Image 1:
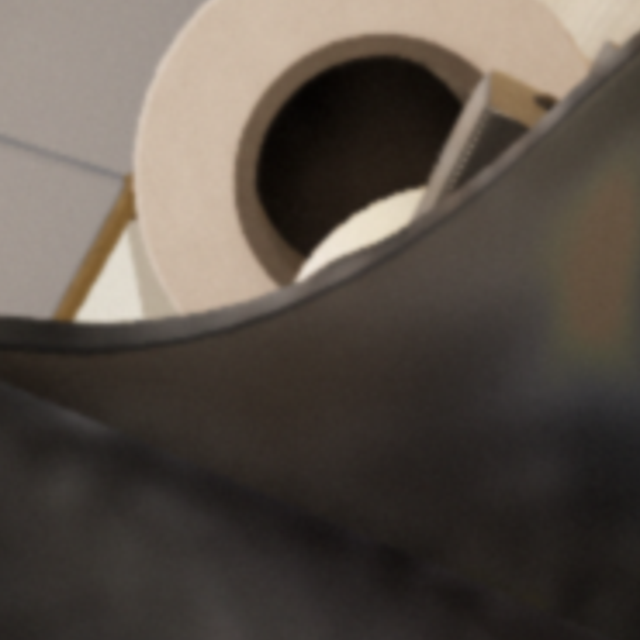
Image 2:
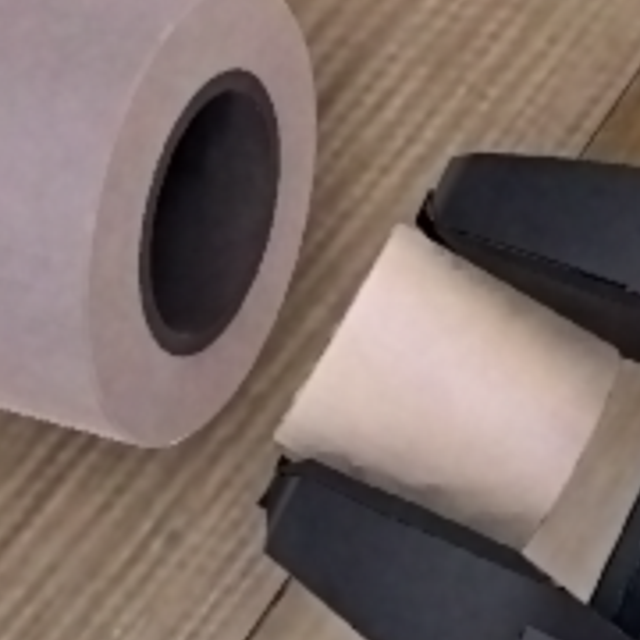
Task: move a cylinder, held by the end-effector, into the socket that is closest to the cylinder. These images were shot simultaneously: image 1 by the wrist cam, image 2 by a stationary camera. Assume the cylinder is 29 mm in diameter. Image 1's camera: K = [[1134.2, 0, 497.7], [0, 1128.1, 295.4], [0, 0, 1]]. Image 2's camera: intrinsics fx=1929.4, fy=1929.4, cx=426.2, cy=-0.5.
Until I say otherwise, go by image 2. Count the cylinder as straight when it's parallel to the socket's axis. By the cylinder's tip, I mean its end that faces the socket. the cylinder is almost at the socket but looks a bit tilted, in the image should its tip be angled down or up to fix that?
its tip should be angled down.
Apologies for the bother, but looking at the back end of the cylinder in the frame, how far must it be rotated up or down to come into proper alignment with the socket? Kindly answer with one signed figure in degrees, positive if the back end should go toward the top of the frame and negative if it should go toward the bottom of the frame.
+17°
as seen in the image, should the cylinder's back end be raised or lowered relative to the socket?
it should be raised.
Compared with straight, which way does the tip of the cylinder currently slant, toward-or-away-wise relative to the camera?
Toward the camera
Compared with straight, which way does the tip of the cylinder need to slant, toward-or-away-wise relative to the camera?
Away from the camera
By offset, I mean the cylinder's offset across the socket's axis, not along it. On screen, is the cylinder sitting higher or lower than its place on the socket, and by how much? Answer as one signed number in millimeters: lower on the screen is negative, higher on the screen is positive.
-10.0 mm
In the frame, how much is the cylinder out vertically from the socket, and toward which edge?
10.0 mm, toward the bottom edge
